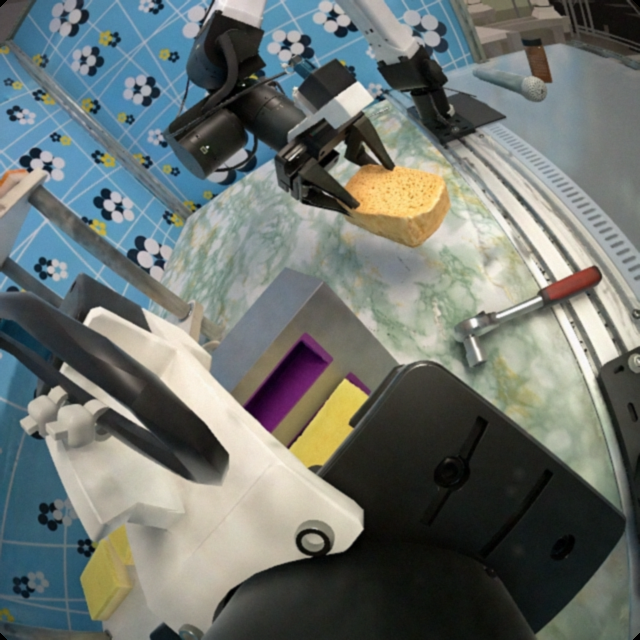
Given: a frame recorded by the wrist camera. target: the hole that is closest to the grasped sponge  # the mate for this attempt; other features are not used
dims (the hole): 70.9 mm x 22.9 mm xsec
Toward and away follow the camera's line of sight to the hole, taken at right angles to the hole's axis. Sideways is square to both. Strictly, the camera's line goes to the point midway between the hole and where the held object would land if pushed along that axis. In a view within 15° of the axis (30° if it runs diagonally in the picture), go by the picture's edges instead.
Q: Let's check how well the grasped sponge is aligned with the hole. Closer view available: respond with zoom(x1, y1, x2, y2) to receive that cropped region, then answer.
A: zoom(190, 340, 410, 560)
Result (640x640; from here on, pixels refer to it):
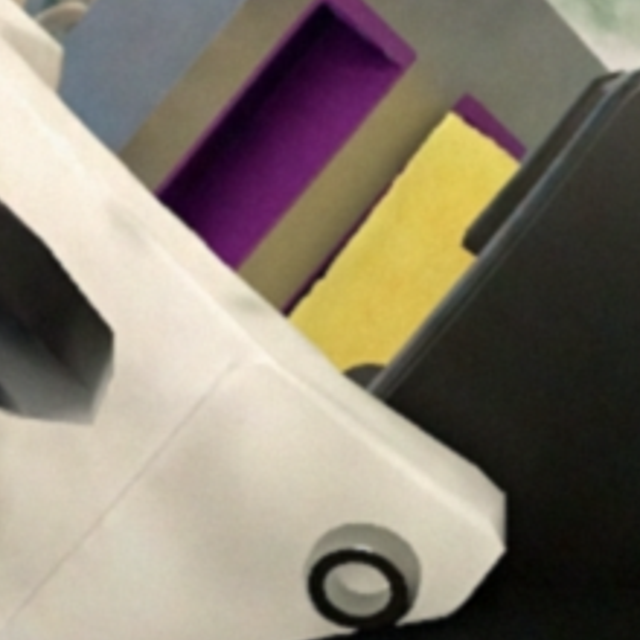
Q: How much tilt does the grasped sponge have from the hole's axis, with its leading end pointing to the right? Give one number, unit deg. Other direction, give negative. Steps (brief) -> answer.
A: Leading end at (372, 263)
10 mm back along its center line: (399, 293)
If it were straight, that would be at (397, 291)
The difference has a component of 0.8 px to the right
At about 5.16 px/mm, that's 0.8 / 5.16 = 0.2 mm
Its back end leans asin(0.2 / 10) = 1° that way, so its leading end points to the left
Answer: -1
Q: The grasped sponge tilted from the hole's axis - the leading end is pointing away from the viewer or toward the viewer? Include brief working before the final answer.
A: If it were straight, the grasped sponge would be seen about 47° from end-on
It's seen about 51° from end-on
Its back end leans 51 - 47 = 4° away from the viewer, so its leading end points toward the viewer
Answer: toward
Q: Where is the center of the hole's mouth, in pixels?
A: (375, 267)
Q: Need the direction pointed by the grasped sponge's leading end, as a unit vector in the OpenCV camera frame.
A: [-0.52, -0.32, 0.79]
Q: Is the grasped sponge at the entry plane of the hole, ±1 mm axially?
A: yes
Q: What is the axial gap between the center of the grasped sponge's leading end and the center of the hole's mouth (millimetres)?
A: 0.7
